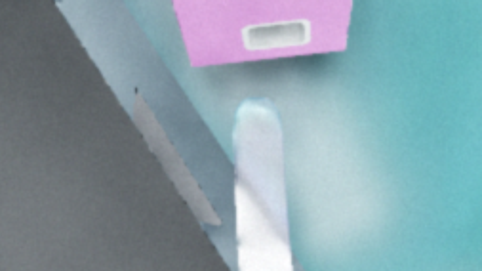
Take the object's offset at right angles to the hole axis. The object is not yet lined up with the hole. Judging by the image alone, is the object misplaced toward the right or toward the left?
Toward the left
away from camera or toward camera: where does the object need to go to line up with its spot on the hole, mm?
away from camera, 3 mm
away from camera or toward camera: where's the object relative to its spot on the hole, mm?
toward camera, 3 mm
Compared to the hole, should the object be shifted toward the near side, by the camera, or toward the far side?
Toward the far side, 3 mm.
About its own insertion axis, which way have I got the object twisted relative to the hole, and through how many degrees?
Clockwise, through 10.1 degrees.
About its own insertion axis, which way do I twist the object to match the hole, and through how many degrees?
Counterclockwise, through 10.1 degrees.
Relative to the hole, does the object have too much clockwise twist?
Yes.
